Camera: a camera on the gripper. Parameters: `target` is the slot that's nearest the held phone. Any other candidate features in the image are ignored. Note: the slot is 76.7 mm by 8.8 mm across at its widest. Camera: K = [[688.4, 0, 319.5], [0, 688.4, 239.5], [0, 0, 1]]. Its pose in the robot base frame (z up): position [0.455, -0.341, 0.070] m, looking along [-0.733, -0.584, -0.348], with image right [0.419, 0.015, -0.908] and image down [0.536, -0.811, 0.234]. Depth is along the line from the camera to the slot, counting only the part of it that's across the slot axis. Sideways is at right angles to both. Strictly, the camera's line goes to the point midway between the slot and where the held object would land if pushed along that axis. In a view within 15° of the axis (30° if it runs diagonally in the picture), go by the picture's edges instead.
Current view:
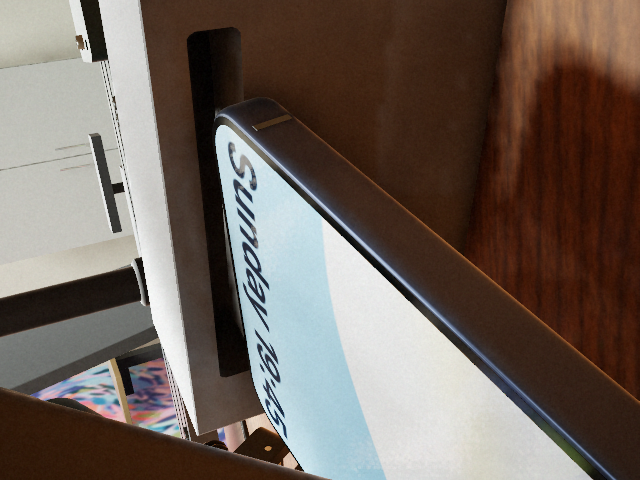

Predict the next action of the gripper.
Tilt the held phone's tail end 6° left and 4° towards the camera, pivoting on its leading end. Twist it 5° clockwise, as seen from its tail end. Shift the held phone 6 mm towards the camera. Then push it straight in.
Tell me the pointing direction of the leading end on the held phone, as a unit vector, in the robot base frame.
[-0.99, 0.03, 0.12]
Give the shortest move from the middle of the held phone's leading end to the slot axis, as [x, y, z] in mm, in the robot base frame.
[0.0, 5.5, 2.5]
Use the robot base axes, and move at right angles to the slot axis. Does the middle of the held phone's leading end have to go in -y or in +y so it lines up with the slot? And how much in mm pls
+y, 5 mm
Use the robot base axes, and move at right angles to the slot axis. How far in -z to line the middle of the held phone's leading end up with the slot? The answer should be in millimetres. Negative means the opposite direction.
-2
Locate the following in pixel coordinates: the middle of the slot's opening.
(228, 231)
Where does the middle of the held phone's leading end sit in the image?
(250, 264)
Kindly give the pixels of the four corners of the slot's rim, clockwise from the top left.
(185, 32), (240, 25), (258, 367), (220, 379)
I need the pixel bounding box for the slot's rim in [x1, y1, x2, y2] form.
[185, 25, 258, 379]
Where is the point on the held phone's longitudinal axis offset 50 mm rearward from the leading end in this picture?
(412, 461)
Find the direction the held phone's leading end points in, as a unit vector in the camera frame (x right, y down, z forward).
[-0.52, -0.53, 0.67]
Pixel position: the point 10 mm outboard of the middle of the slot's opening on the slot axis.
(246, 260)
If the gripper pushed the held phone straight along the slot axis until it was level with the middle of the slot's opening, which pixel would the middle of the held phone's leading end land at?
(242, 251)
